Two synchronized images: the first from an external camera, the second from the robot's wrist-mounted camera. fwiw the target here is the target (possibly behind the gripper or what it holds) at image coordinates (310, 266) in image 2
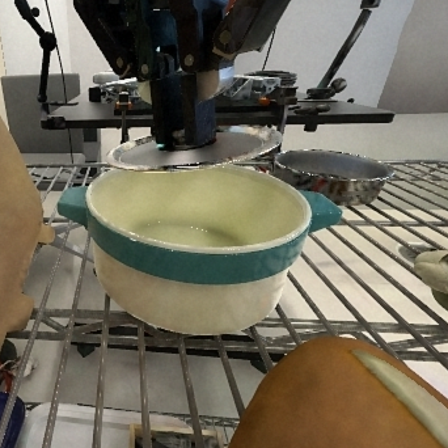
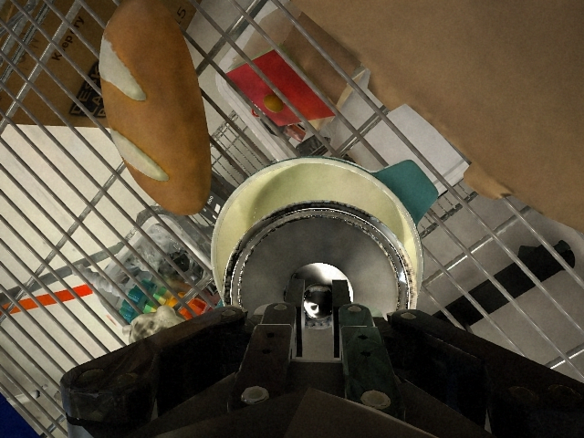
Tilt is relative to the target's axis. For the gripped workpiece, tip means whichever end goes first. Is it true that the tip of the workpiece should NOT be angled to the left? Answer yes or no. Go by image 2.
yes
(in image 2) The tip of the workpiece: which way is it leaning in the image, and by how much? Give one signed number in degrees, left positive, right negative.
7°
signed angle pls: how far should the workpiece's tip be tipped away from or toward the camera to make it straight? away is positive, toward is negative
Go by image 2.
-6°
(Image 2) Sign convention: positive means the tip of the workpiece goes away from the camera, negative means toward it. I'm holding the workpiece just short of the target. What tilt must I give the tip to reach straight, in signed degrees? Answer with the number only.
-6
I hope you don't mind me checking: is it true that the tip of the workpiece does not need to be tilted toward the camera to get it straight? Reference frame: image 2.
No
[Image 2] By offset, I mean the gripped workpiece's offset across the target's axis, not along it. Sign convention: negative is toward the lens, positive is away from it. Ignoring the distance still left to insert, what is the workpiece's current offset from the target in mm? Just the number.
3.3
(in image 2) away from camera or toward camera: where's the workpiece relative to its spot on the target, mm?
away from camera, 3.3 mm
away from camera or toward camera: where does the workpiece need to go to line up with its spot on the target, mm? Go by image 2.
toward camera, 3.3 mm
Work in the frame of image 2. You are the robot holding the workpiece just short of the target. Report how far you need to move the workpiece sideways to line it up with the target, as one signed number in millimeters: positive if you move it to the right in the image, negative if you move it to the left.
-9.1 mm
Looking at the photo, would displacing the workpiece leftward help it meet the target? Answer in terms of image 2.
Yes
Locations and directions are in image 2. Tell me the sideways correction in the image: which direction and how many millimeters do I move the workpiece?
Left, 9.1 mm
